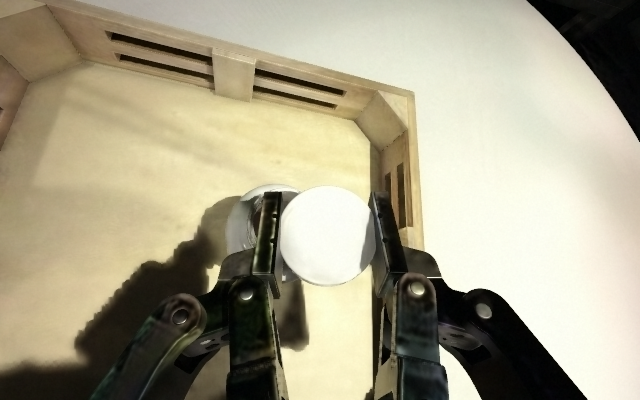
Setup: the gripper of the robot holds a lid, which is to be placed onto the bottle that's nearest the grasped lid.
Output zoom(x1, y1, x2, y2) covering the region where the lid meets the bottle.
zoom(190, 100, 400, 310)
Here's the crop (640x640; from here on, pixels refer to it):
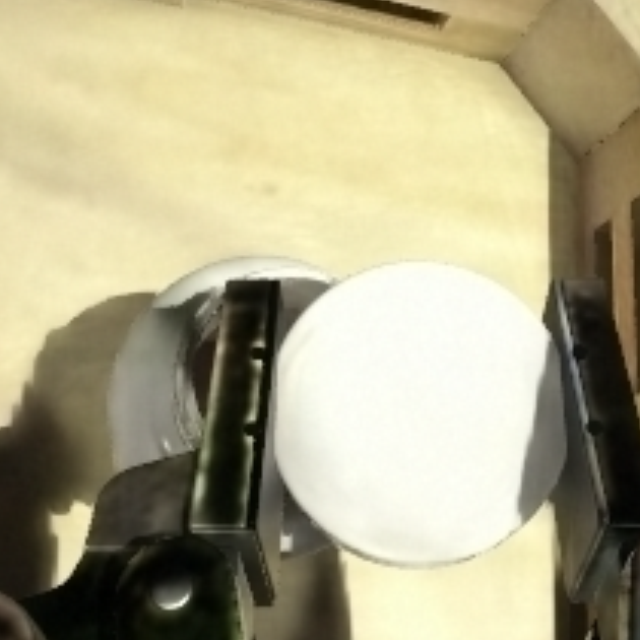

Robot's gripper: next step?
Tilt the lid's back end 16° right and 2° down in the image, pivoting on its bottom. Move the lid 14.5 mm left and 8.5 mm up in the image. Then slide it straight on.
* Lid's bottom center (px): (416, 419)
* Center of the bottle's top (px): (297, 373)
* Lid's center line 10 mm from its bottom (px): (419, 405)
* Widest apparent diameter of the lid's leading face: 287 px
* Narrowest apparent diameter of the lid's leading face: 282 px
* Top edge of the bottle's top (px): (301, 265)
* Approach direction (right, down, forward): [-0.29, 0.27, 0.92]
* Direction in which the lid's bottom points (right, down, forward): [-0.02, 0.32, 0.95]
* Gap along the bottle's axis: 14.2 mm
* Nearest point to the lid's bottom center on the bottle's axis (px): (316, 354)
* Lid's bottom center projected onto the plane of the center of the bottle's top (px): (387, 432)
